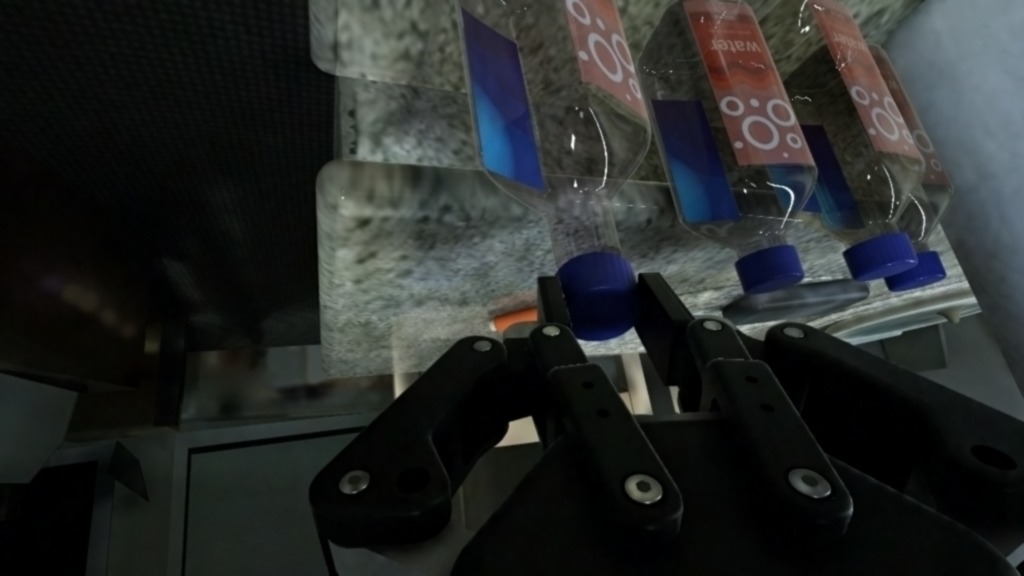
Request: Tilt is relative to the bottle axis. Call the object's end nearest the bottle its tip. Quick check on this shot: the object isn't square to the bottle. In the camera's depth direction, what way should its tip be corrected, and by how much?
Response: Toward the camera, 28°
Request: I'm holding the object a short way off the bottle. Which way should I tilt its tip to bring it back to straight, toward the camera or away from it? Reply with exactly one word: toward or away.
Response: toward
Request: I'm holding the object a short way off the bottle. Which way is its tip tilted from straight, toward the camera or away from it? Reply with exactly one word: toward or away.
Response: away
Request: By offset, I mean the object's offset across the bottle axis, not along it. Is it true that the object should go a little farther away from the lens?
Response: Yes
